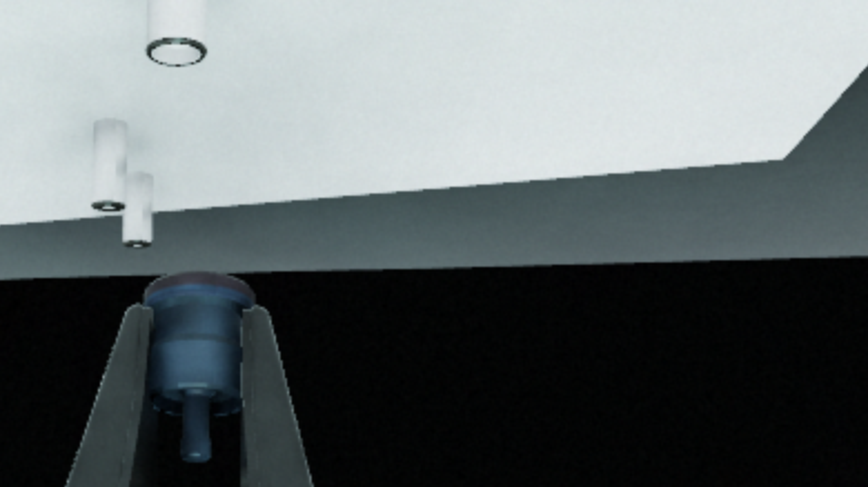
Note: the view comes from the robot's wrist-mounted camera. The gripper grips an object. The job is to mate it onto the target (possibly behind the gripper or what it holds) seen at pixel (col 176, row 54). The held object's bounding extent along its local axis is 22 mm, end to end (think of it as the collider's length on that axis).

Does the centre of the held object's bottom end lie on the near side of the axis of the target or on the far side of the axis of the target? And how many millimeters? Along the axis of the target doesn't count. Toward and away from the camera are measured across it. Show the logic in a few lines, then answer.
Leading end at (199, 293), target at (176, 54)
Gap along the axis ≈ 32.9 mm
Pushed straight on, it lands at (203, 50)
Its miss has a component of 4.8 px to the near side
Scale that way ≈ 3.14 px/mm
Offset = 4.8 / 3.14 = 1.5 mm
So: 1.5 mm to the near side

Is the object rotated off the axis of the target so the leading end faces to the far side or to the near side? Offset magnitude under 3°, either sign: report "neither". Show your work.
If it were straight, the object would be seen about 81° from end-on
It's seen about 66° from end-on
Its back end leans 81 - 66 = 15° to the near side, so its leading end points to the far side
So: far side

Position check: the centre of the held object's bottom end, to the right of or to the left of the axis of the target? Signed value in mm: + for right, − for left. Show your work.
Leading end at (199, 293), target at (176, 54)
Gap along the axis ≈ 32.9 mm
Pushed straight on, it lands at (203, 50)
Its miss has a component of 26.9 px right
Scale that way ≈ 7.43 px/mm
Offset = 26.9 / 7.43 = 3.6 mm
So: 3.6

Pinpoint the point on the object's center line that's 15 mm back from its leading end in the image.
(196, 405)

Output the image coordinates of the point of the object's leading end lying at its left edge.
(144, 291)

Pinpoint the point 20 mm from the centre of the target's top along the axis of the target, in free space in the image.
(173, 198)

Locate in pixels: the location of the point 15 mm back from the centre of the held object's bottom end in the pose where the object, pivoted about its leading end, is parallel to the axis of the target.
(197, 410)

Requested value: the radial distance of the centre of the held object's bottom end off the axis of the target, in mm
3.9
